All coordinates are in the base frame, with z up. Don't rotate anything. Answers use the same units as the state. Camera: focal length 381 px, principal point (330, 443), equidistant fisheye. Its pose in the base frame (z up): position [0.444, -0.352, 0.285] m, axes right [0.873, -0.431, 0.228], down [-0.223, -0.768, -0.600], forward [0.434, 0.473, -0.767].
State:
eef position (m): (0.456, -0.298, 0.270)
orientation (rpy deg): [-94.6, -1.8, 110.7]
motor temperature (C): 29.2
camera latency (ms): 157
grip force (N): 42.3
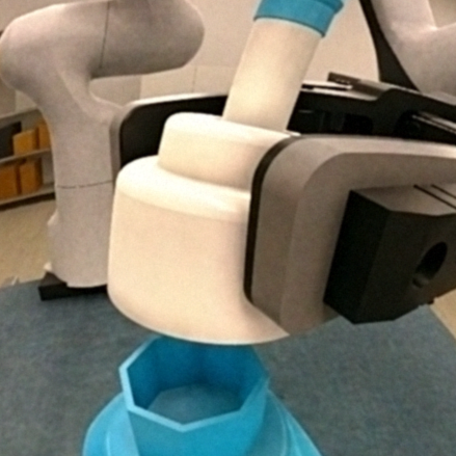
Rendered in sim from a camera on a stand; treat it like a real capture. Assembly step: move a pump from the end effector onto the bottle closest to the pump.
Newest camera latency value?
157 ms

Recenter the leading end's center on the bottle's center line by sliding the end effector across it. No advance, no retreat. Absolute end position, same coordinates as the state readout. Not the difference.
(0.452, -0.300, 0.270)

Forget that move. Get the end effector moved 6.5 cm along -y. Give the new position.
(0.456, -0.363, 0.270)
